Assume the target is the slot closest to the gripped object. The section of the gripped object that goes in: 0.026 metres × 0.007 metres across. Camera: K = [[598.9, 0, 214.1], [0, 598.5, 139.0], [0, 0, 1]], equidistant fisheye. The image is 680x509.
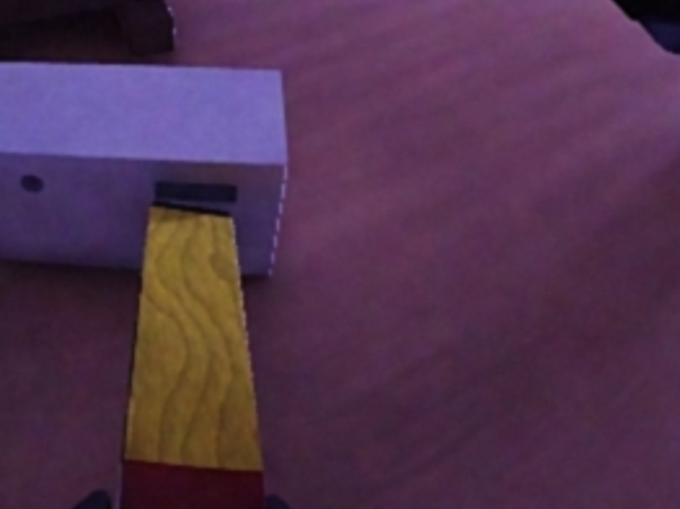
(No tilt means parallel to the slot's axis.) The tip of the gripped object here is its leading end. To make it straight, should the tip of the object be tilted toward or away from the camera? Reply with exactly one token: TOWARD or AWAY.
TOWARD

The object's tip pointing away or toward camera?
away

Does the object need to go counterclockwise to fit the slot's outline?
Yes

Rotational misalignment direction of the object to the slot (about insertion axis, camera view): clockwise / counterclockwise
clockwise

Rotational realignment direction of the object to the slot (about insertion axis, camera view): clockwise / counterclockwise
counterclockwise

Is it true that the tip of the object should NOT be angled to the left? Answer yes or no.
yes

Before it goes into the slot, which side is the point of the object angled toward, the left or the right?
It's angled toward the left.

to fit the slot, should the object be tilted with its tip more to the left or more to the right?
right
